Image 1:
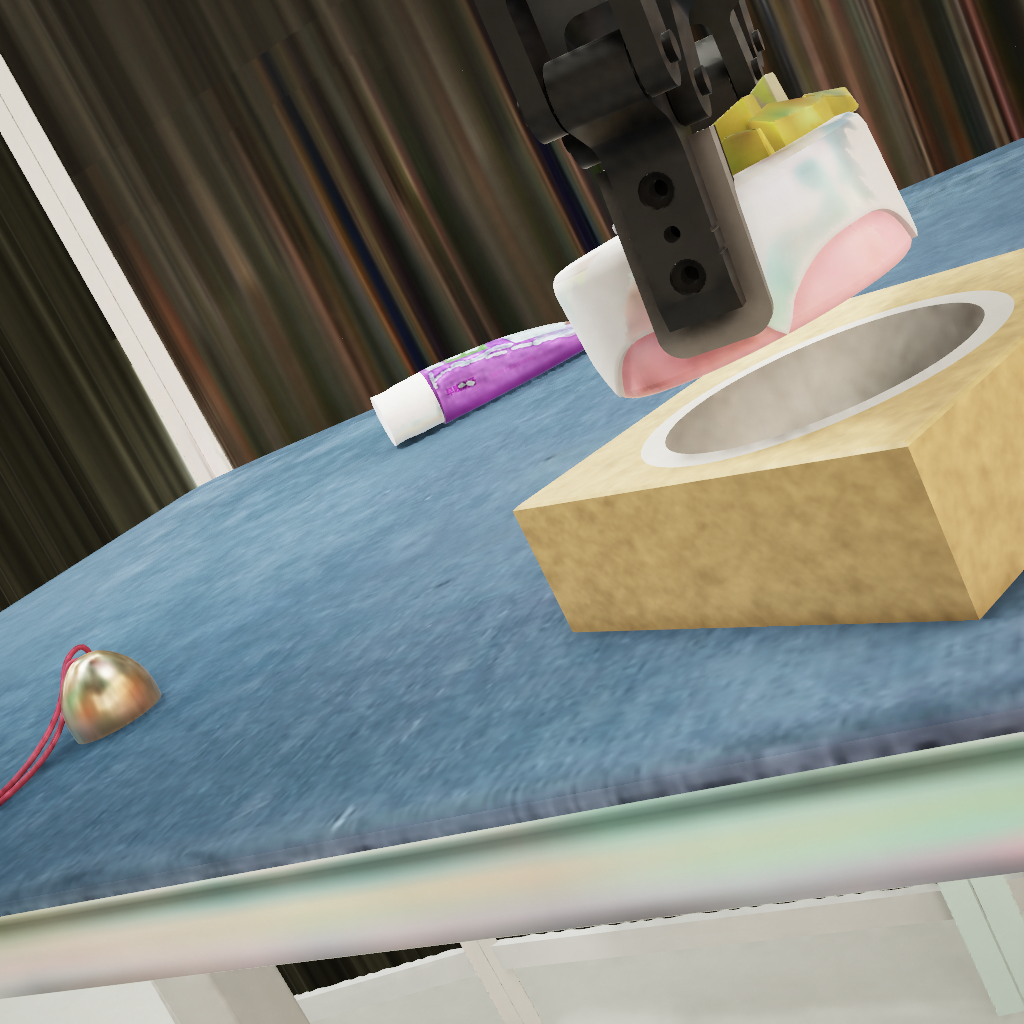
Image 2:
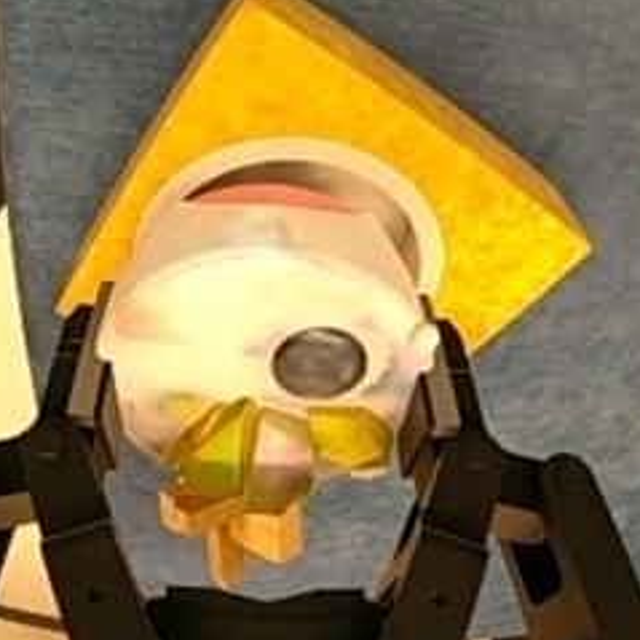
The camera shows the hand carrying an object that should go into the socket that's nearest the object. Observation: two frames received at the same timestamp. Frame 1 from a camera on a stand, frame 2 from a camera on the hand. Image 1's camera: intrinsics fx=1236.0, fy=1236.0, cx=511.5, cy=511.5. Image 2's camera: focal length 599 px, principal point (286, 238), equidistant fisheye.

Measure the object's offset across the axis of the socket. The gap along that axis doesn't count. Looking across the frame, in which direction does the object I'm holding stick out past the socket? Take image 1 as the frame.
To the left.

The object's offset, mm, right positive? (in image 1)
-6.1 mm

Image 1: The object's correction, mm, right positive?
6.1 mm

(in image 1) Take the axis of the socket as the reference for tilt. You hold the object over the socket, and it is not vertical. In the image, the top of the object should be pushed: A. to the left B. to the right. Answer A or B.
B

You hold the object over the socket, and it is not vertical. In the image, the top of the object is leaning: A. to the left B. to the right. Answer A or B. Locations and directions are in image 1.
A

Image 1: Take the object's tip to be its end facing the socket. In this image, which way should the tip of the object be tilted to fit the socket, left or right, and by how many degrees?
Left, 4 degrees

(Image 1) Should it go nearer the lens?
No

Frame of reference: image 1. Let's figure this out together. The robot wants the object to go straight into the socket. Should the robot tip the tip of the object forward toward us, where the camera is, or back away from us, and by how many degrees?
Back away from us, 2 degrees.
